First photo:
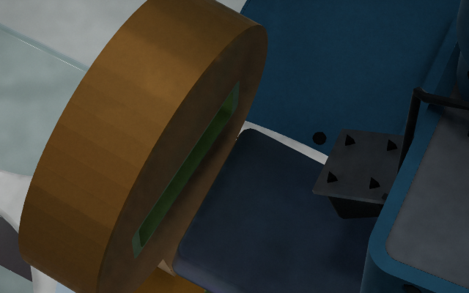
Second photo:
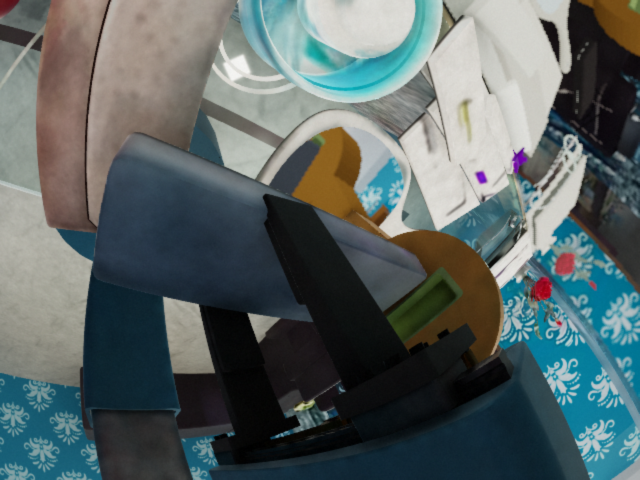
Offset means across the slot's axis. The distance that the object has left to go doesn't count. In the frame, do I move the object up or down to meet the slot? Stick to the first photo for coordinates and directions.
up
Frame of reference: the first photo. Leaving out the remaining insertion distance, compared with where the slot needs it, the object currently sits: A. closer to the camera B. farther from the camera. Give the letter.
B
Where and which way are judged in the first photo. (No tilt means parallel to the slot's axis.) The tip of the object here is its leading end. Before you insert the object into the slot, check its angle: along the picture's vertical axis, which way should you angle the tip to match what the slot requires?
Up
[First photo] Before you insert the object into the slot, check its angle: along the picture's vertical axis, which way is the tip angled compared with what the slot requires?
Down
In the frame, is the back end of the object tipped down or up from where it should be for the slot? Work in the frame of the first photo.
up
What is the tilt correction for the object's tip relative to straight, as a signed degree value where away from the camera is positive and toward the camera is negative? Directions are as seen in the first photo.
+7°
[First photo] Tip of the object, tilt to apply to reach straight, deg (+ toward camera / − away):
-7°
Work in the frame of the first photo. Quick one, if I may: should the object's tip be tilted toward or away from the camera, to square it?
Away
